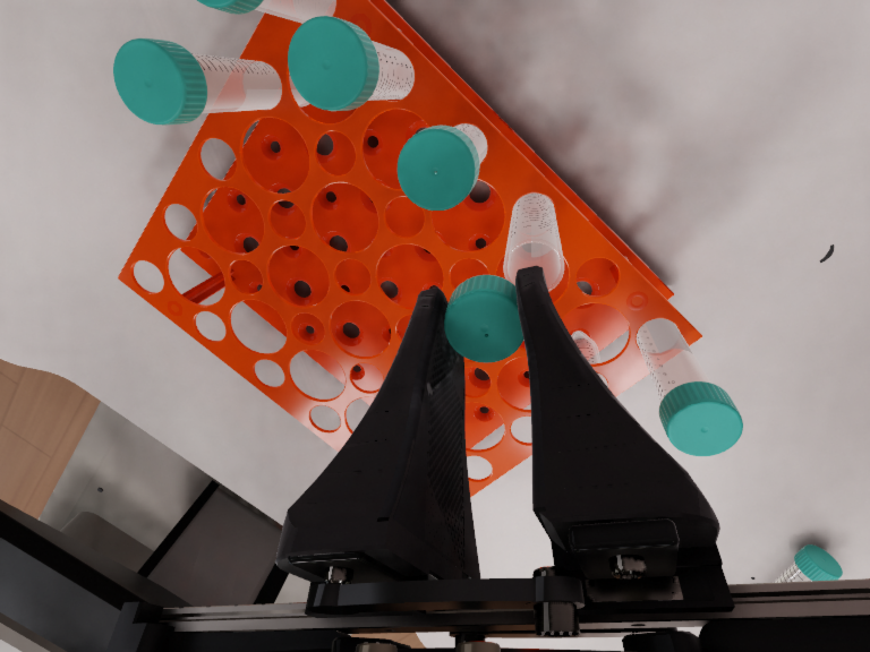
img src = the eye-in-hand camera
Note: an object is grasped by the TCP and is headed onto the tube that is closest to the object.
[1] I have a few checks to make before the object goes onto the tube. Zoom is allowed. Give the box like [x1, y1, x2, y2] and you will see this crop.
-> [360, 180, 620, 440]
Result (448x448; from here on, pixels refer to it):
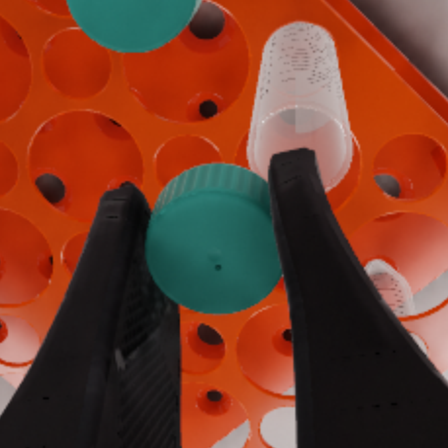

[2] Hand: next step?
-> Shift the object 11 mm to the right and 10 mm nearer to the camera. Then push it straight on.

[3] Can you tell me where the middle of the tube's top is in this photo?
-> (299, 151)

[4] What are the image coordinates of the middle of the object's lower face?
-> (219, 226)

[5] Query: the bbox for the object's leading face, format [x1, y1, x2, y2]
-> [151, 162, 288, 285]

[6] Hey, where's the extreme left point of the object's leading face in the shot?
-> (151, 219)

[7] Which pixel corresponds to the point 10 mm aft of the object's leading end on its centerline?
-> (214, 253)

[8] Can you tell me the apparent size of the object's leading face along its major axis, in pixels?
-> 137 px

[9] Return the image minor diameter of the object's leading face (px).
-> 122 px

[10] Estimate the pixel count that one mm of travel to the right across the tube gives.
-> 6.3

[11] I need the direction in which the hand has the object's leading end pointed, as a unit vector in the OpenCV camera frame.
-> [0.16, -0.44, 0.88]

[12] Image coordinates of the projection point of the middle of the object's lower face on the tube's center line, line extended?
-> (299, 171)

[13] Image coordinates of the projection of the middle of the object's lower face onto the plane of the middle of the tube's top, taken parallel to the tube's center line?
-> (223, 203)
